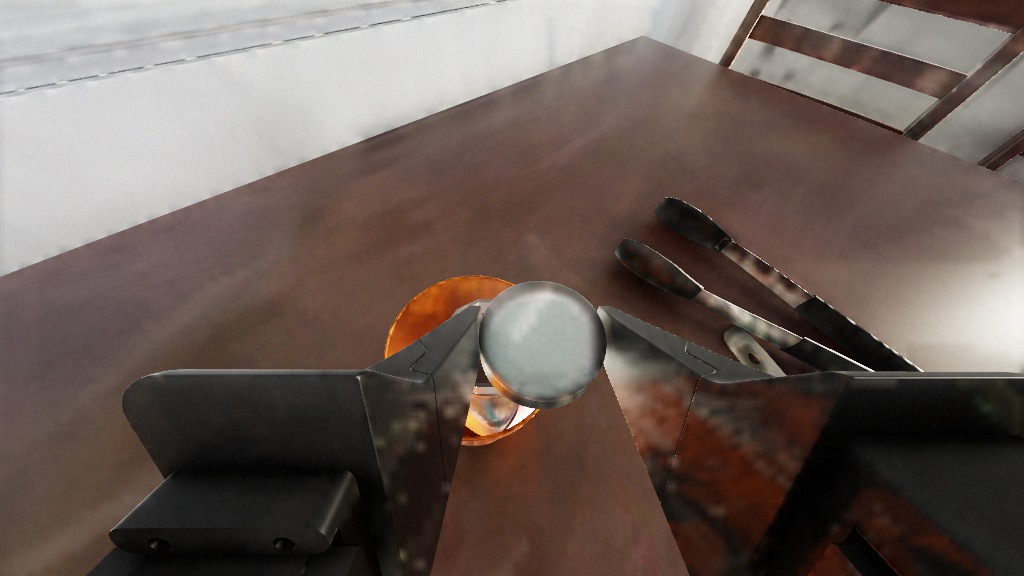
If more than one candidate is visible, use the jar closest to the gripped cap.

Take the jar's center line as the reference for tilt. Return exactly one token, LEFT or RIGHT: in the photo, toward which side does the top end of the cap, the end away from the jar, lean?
LEFT

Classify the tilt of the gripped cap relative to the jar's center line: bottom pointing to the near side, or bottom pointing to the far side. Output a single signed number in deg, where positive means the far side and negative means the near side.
1
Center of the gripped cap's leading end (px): (539, 347)
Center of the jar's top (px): (489, 339)
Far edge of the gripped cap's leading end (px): (548, 298)
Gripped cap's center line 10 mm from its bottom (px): (541, 335)
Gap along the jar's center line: 4 mm
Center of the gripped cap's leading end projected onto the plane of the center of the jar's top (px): (537, 352)
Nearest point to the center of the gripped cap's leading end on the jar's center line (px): (489, 334)
